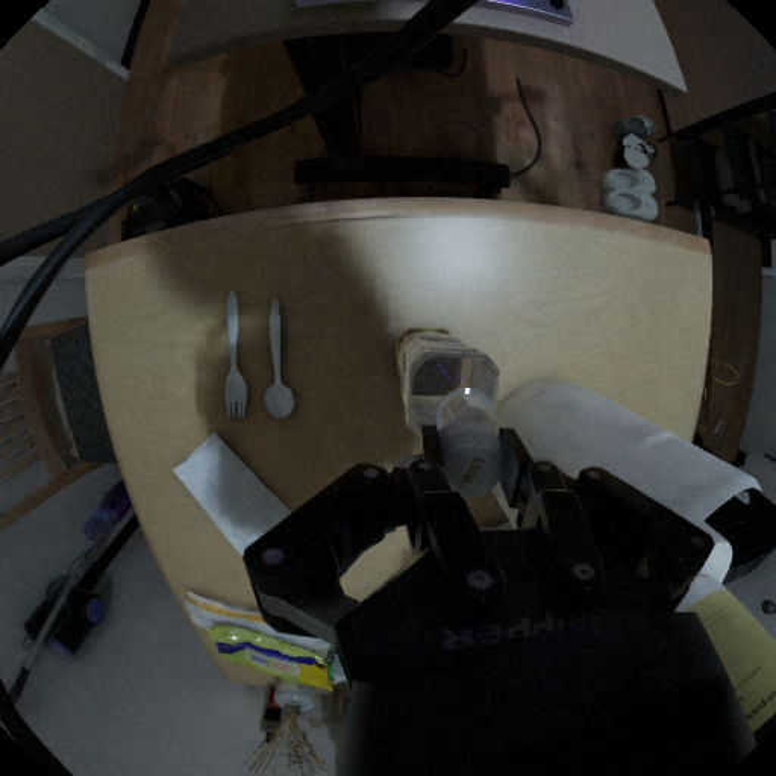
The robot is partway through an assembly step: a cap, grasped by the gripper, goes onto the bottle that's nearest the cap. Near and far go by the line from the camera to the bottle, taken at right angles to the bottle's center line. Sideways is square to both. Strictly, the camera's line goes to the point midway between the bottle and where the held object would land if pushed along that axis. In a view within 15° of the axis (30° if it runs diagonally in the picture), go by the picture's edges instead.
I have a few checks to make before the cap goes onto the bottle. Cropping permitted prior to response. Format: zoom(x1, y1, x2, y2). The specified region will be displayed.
zoom(390, 380, 550, 540)
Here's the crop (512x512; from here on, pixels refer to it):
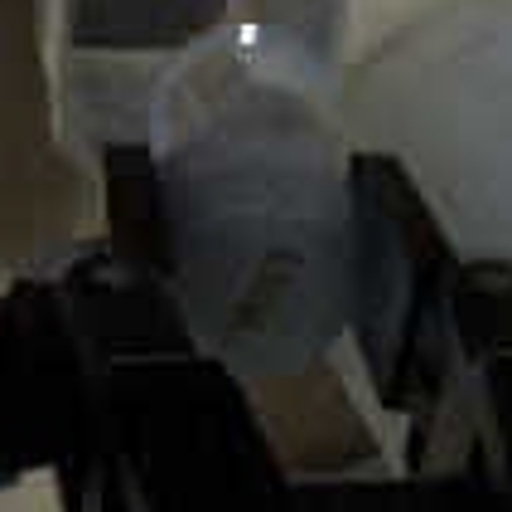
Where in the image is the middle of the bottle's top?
(267, 159)
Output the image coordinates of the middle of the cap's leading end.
(242, 212)
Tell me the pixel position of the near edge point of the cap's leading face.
(194, 133)
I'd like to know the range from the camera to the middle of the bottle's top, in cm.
17.8 cm
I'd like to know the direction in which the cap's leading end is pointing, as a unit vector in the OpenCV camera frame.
[0.07, -0.42, 0.91]
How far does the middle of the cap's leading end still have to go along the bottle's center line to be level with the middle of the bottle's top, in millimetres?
6.4 mm
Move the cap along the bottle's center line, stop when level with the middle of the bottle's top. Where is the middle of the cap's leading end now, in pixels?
(234, 195)
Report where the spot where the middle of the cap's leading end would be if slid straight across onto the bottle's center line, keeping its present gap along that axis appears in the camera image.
(277, 174)
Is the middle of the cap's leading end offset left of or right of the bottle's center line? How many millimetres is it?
left, 7.4 mm
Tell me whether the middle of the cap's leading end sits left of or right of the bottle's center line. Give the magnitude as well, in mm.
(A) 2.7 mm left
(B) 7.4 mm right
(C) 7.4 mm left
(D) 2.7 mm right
C
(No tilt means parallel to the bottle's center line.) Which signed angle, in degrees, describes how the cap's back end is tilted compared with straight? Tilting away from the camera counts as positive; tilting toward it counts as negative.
+6°
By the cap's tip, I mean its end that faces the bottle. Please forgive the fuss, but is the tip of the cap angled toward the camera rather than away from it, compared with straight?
Yes
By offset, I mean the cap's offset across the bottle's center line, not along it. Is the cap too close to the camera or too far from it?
Too far
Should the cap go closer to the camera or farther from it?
Closer
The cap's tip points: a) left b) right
b
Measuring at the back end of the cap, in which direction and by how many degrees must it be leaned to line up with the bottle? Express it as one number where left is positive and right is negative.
-9°
